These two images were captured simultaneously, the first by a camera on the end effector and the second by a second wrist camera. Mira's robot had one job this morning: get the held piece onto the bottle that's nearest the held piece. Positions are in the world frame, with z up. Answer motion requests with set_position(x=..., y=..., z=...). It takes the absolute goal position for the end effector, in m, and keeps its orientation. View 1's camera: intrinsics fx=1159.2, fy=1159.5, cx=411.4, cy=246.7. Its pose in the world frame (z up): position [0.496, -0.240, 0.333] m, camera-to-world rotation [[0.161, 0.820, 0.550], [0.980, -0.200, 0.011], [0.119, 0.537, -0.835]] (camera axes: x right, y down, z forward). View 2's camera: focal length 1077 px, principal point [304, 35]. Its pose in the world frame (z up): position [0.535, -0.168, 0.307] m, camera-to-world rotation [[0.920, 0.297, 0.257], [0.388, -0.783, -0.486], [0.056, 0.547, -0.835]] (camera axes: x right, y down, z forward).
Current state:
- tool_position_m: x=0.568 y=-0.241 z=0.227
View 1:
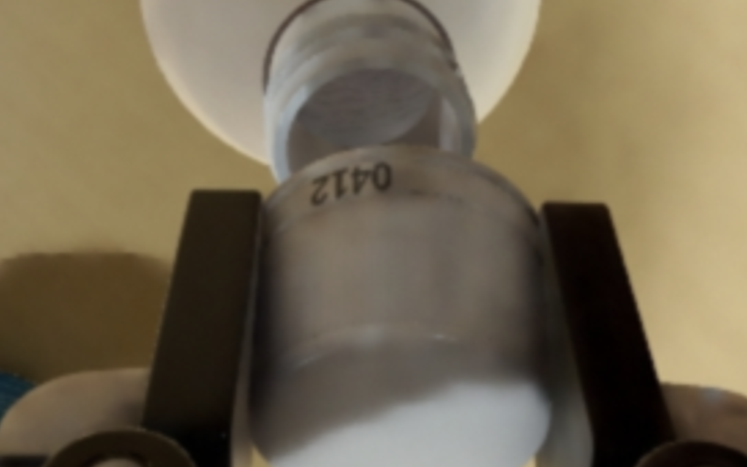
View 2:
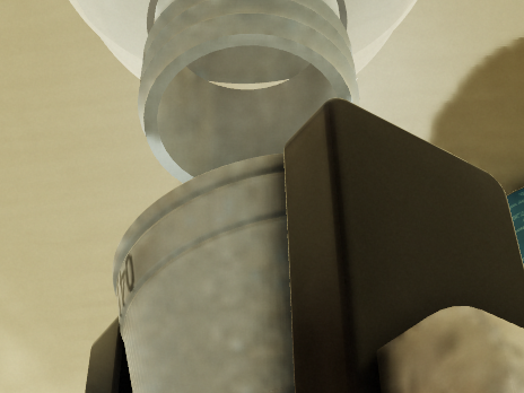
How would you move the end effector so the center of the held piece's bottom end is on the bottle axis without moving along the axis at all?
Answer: set_position(x=0.566, y=-0.241, z=0.227)

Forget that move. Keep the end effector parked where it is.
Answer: set_position(x=0.568, y=-0.241, z=0.227)
